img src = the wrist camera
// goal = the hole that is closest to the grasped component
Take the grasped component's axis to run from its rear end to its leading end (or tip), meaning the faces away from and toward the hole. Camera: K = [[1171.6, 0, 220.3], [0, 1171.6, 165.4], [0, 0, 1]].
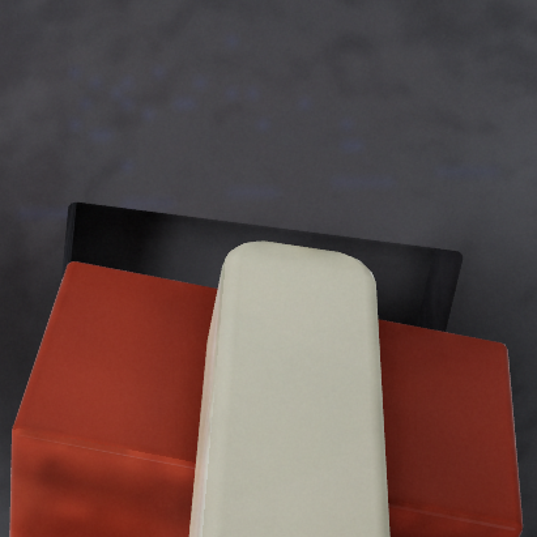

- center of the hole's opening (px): (254, 310)
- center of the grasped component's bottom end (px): (272, 369)
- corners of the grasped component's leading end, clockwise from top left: (68, 257), (511, 341), (455, 469), (58, 393)
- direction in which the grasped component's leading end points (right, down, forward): [0.13, -0.62, 0.78]
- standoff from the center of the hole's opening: 0.020 m
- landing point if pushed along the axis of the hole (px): (266, 301)
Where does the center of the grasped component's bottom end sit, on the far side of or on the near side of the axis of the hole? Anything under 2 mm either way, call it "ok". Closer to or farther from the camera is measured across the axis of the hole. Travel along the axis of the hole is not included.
ok
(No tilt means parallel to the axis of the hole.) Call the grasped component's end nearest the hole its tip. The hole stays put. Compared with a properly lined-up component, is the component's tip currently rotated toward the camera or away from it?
The tip is rotated 15.5° toward the camera.
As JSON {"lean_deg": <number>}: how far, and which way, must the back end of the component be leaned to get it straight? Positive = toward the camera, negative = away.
{"lean_deg": 15.5}
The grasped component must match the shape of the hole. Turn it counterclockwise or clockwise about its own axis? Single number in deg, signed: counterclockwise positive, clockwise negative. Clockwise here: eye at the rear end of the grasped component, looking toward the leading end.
0.6
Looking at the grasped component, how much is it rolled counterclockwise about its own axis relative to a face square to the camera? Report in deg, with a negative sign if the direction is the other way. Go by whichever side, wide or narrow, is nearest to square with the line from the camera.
-4.6
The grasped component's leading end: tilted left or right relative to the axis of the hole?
right
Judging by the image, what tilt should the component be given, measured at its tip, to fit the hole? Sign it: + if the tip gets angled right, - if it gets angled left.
-9.0°
